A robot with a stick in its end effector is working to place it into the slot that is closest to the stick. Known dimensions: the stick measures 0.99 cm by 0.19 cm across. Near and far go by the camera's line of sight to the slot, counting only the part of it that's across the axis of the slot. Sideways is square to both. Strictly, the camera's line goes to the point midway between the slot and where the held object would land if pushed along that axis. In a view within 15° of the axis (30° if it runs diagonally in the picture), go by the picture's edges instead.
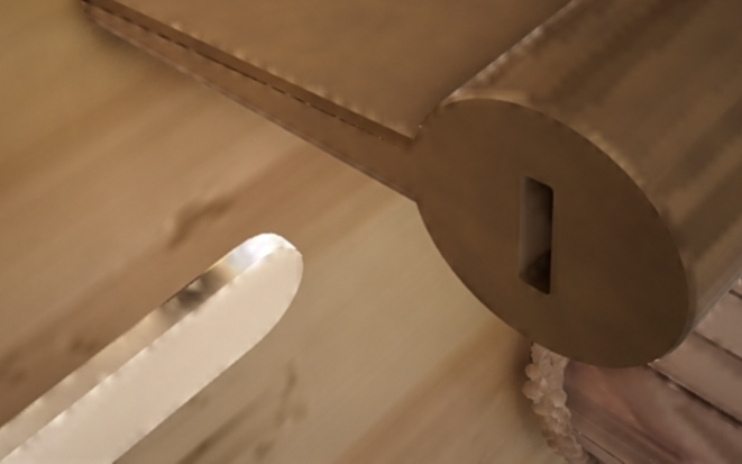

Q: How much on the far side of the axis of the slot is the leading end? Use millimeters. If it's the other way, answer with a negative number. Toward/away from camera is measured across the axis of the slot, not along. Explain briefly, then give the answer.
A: Leading end at (295, 259), slot at (535, 236)
Gap along the axis ≈ 14.2 mm
Pushed straight in, it lands at (423, 155)
Its miss has a component of 27.7 px away from the camera
Scale that way ≈ 7.99 px/mm
Offset = 27.7 / 7.99 = 3.5 mm
=> +3.5
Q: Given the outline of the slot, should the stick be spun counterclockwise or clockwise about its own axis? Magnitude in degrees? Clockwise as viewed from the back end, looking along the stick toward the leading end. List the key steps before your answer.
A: Across its leading end, its midline runs from (285, 251) to (304, 266)
Matched to the slot, that would run from (285, 253) to (304, 265)
So it's rolled about 10° clockwise
=> 10° counterclockwise
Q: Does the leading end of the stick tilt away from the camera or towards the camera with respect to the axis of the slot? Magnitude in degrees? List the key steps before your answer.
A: If it were straight, the stick would be seen about 63° from end-on
It's seen about 64° from end-on
Its back end leans 64 - 63 = 1° away from the camera, so its leading end points towards the camera
=> 1° towards
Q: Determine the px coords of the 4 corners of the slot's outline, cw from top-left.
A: (520, 172), (553, 188), (549, 296), (518, 279)
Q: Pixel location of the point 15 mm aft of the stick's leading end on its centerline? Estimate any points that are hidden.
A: (132, 387)
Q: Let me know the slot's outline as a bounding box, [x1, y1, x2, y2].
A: [518, 172, 553, 296]
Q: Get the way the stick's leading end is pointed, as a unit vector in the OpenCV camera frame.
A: [0.75, -0.50, 0.43]
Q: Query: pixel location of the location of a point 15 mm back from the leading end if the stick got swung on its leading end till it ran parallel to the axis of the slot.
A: (134, 388)
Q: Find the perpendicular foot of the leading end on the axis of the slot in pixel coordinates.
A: (406, 354)
